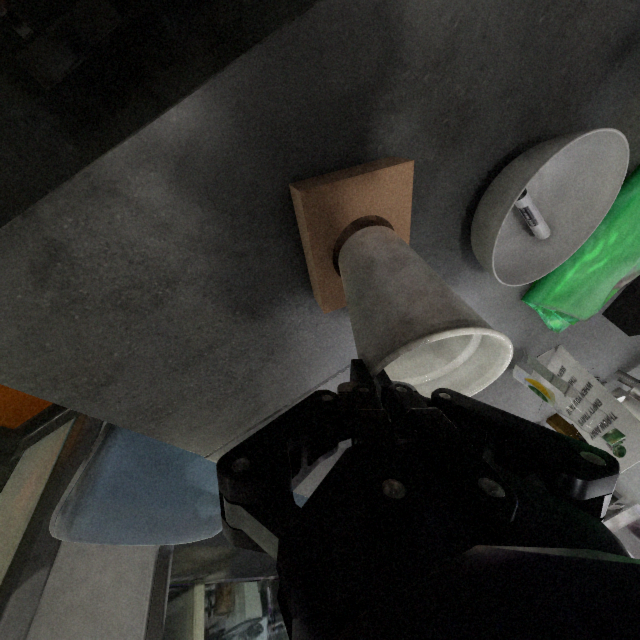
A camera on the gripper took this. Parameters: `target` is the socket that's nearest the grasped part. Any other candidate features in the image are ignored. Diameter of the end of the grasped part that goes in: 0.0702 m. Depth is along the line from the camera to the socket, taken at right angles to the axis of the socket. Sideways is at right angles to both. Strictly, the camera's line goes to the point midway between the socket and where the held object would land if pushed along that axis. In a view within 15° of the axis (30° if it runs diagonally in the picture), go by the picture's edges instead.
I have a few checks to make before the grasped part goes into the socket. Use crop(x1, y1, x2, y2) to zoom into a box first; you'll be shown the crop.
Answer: crop(270, 130, 560, 420)
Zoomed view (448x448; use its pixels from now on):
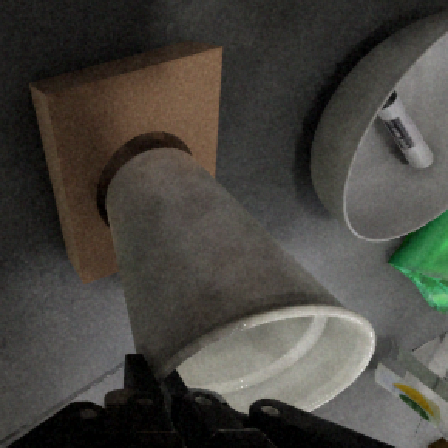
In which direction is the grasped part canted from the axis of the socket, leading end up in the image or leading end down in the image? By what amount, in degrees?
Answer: up, 13°
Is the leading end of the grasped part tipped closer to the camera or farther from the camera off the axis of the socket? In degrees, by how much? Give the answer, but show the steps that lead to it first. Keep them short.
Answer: Leading end at x=153, y=194
50 mm back along its center line: x=178, y=240
If it were straight, that would be at x=195, y=228
The difference has a component of 3.6 px closer to the camera
At about 1.27 px/mm, that's 3.6 / 1.27 = 2.8 mm
Its back end leans asin(2.8 / 50) = 3° that way, so its leading end points farther from the camera
Final answer: farther, 3°
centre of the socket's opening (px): x=146, y=188
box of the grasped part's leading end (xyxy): [105, 146, 201, 234]
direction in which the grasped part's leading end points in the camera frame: [-0.14, -0.70, 0.70]
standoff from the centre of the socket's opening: 10.7 mm
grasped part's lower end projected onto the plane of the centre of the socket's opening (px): x=146, y=188
